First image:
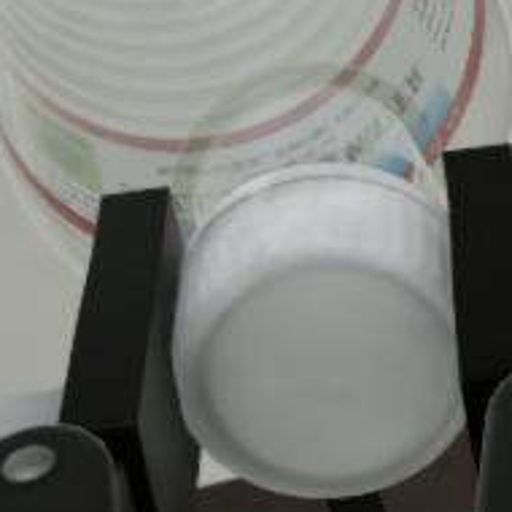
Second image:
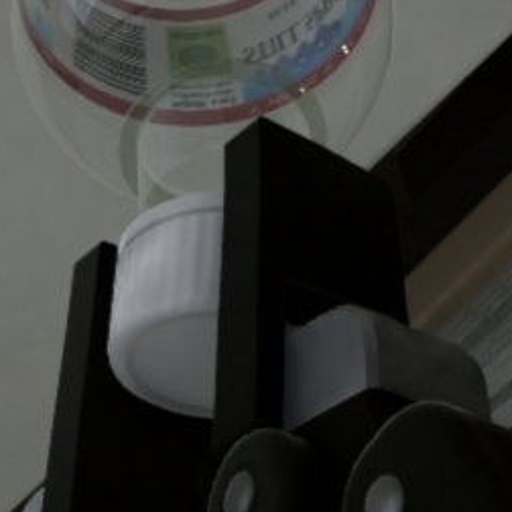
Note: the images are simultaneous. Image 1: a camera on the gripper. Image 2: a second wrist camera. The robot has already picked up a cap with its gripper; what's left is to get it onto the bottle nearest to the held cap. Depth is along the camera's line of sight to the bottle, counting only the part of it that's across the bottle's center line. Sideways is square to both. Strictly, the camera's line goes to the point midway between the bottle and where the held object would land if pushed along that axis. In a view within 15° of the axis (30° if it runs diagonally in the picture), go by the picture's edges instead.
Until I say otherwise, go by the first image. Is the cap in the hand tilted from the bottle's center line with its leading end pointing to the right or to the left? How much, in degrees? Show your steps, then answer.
Leading end at (327, 290)
10 mm back along its center line: (325, 349)
If it were straight, that would be at (350, 344)
The difference has a component of 24.6 px to the left
At about 10.98 px/mm, that's 24.6 / 10.98 = 2.2 mm
Its back end leans asin(2.2 / 10) = 13° that way, so its leading end points to the right
Answer: 13° right

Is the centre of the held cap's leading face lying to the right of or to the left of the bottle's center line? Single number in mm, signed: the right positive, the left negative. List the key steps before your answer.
Leading end at (327, 290), bottle at (310, 197)
Gap along the axis ≈ 18.3 mm
Pushed straight on, it lands at (290, 204)
Its miss has a component of 21.8 px to the left
Scale that way ≈ 9.58 px/mm
Offset = 21.8 / 9.58 = 2.3 mm
Answer: -2.3
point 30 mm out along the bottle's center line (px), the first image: (378, 345)
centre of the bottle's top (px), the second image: (224, 149)
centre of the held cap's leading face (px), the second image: (228, 258)
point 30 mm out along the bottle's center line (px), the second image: (248, 320)
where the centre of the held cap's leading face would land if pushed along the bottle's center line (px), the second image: (216, 160)
